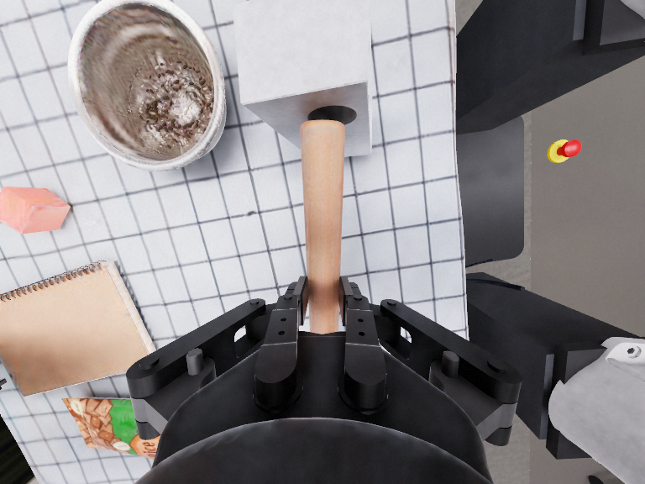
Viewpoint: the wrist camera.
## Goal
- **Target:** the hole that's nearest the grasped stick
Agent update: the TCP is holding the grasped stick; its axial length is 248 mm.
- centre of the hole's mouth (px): [331, 117]
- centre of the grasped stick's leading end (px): [322, 122]
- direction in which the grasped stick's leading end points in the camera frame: [-0.01, -0.92, -0.39]
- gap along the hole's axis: 4.5 mm
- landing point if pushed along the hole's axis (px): [322, 114]
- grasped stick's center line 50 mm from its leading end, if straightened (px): [323, 207]
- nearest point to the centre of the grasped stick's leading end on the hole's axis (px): [332, 125]
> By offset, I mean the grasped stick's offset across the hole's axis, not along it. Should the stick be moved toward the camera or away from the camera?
away from the camera
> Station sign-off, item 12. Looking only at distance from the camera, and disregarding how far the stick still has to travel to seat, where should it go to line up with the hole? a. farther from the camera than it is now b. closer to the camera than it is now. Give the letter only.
a
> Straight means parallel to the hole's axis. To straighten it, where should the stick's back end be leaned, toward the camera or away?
It should be leaned toward the camera.
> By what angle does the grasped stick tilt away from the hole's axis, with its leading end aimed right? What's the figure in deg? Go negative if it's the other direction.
1
